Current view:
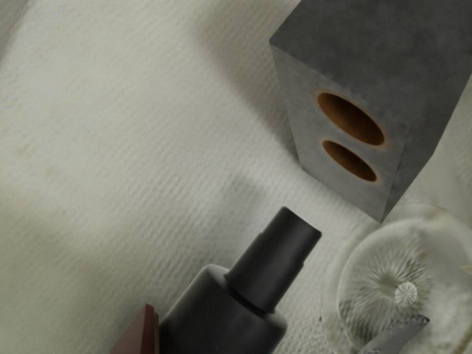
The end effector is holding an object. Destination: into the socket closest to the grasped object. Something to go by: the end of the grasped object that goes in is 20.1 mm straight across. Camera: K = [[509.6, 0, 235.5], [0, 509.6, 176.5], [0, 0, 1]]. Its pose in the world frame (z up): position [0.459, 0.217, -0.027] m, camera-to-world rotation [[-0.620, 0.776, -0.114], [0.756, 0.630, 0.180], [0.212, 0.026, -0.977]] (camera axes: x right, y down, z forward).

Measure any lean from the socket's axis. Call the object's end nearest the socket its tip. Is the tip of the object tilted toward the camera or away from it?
toward
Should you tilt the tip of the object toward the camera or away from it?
away
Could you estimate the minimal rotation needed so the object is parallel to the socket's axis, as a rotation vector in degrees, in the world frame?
[0, -8, -4]
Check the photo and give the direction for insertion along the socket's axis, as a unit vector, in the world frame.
[-1.00, 0.00, 0.00]
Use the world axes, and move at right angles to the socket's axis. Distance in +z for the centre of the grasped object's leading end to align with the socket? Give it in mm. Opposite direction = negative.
8
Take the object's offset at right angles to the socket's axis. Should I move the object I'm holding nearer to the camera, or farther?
I should move it nearer.
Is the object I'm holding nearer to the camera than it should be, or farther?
It's farther than it should be.
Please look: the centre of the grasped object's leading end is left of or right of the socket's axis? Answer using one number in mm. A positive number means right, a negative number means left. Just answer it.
0
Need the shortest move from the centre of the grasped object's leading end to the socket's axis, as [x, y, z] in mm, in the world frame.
[0.0, -2.4, 8.1]
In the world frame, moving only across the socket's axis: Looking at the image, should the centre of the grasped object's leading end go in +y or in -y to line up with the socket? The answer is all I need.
-y
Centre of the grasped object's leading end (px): (303, 218)
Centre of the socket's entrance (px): (349, 161)
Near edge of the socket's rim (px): (354, 153)
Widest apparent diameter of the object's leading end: 50 px
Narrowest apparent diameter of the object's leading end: 2 px
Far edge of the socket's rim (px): (343, 167)
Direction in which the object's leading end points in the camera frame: [0.58, -0.81, -0.04]
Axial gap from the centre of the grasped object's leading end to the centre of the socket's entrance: 24 mm
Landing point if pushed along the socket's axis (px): (344, 165)
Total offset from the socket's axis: 8 mm
